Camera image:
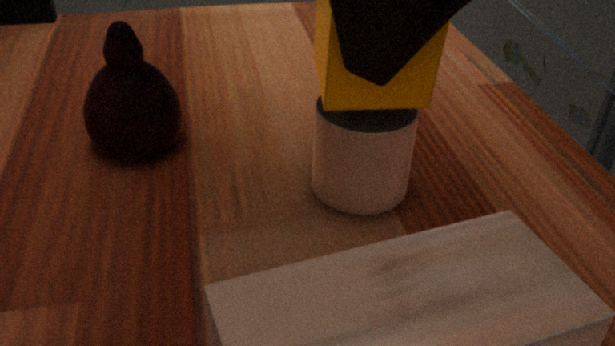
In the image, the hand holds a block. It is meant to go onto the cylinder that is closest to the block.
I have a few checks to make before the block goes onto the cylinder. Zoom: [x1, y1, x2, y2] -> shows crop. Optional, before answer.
[280, 0, 450, 170]
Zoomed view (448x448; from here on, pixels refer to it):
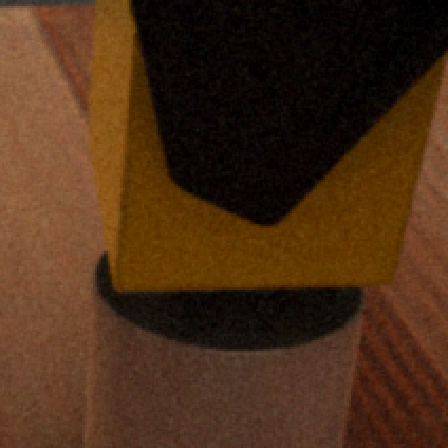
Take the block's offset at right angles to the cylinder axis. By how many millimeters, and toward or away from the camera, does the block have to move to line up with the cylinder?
2.3 mm toward the camera.
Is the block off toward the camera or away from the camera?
away from the camera
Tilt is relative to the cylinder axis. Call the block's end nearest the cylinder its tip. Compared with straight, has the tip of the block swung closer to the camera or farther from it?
farther
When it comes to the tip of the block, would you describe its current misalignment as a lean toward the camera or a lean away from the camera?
Away
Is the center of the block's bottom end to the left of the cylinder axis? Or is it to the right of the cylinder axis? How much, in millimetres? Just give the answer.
Left, 0.3 mm
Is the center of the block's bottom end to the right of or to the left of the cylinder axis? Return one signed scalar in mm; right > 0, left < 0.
-0.3
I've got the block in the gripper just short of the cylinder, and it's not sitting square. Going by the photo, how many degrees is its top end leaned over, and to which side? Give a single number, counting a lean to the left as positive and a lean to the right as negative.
-2°
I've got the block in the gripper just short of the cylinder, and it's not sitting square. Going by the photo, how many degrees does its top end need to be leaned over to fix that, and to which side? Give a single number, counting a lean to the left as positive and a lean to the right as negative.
2°
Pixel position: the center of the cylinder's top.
[228, 279]
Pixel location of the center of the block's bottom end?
[232, 211]
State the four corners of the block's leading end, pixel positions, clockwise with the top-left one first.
[86, 140], [335, 136], [394, 289], [114, 296]
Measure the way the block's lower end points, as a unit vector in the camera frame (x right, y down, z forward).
[-0.04, 0.71, 0.70]
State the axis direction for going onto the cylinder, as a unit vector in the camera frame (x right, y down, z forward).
[-0.03, 0.81, 0.59]
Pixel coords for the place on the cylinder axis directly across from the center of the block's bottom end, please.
[234, 221]
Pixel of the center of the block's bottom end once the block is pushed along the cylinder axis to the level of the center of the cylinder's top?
[226, 269]
